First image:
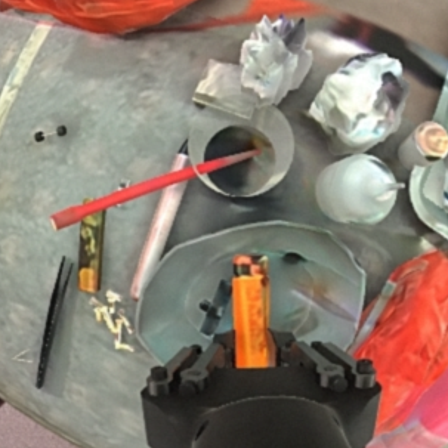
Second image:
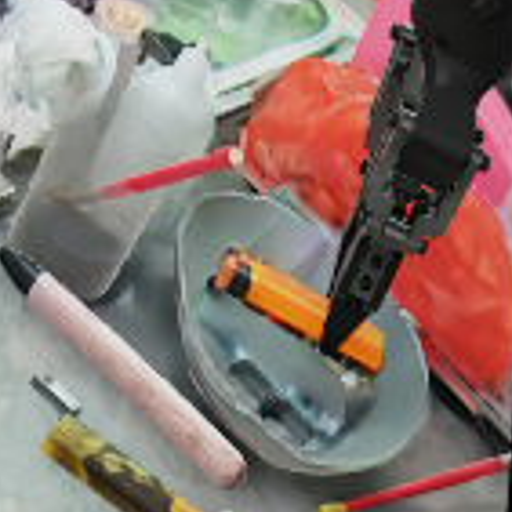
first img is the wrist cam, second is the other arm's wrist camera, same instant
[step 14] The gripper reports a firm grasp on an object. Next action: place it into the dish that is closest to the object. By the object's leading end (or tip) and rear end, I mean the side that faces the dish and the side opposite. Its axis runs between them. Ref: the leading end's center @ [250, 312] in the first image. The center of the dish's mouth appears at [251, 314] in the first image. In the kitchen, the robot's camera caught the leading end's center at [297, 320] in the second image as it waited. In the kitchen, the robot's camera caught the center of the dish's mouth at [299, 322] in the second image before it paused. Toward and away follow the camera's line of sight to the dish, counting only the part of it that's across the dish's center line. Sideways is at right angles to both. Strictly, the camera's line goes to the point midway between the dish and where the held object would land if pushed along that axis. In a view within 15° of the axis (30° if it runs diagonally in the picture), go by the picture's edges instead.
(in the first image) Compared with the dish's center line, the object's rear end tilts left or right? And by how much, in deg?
0 deg
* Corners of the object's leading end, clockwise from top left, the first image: [232, 254], [268, 253], [267, 364], [234, 364]
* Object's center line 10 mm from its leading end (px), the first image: [251, 317]
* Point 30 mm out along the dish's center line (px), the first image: [253, 329]
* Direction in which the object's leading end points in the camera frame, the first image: [0.03, -0.15, 0.99]
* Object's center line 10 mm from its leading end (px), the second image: [308, 301]
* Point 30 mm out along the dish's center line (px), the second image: [333, 264]
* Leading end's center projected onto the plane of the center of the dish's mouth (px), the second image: [296, 321]
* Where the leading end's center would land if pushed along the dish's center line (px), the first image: [250, 312]
